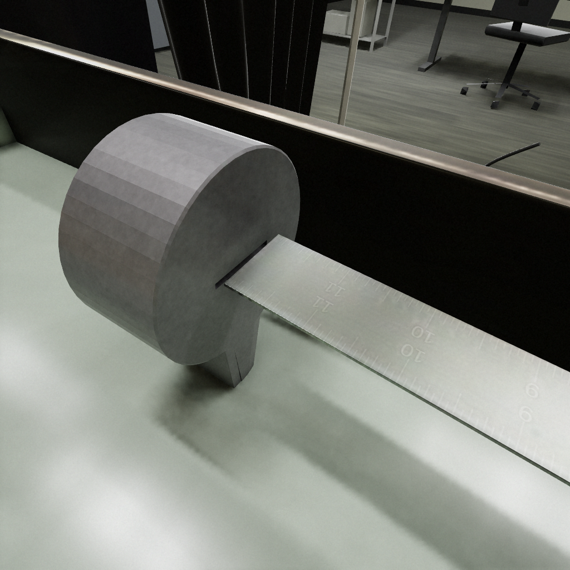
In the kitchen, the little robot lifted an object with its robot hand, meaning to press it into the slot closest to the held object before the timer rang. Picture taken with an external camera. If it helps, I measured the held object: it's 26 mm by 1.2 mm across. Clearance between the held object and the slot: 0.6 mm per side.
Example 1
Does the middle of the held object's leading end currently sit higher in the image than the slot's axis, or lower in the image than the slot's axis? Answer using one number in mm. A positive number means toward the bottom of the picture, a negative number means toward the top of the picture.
-2.7

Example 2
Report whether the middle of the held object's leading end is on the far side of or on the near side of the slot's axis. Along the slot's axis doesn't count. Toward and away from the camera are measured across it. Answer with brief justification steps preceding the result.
Leading end at x=252, y=258, slot at x=243, y=263
Gap along the axis ≈ 5.4 mm
Pushed straight in, it lands at x=238, y=251
Its miss has a component of 9.3 px to the near side
Scale that way ≈ 1.54 px/mm
Offset = 9.3 / 1.54 = 6.0 mm
Answer: near side

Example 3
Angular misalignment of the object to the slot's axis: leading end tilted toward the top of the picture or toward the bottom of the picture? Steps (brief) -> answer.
Leading end at x=252, y=258
50 mm back along its center line: x=411, y=340
If it were straight, that would be at x=415, y=333
The difference has a component of 8.1 px toward the bottom of the picture
At about 4.02 px/mm, that's 8.1 / 4.02 = 2.0 mm
Its tail end leans asin(2.0 / 50) = 2° that way, so its leading end points toward the top of the picture
Answer: up

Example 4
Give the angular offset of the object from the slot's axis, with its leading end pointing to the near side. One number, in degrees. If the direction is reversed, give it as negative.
-2

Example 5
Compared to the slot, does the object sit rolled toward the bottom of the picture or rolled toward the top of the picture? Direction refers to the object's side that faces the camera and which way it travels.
down

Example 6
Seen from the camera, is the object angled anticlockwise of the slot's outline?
Yes
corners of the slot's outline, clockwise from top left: x=215, y=284, x=267, y=239, x=266, y=245, x=215, y=289
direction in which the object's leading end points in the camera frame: [-0.82, -0.44, 0.38]
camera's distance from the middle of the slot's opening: 11.8 cm
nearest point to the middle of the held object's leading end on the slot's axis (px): x=256, y=269
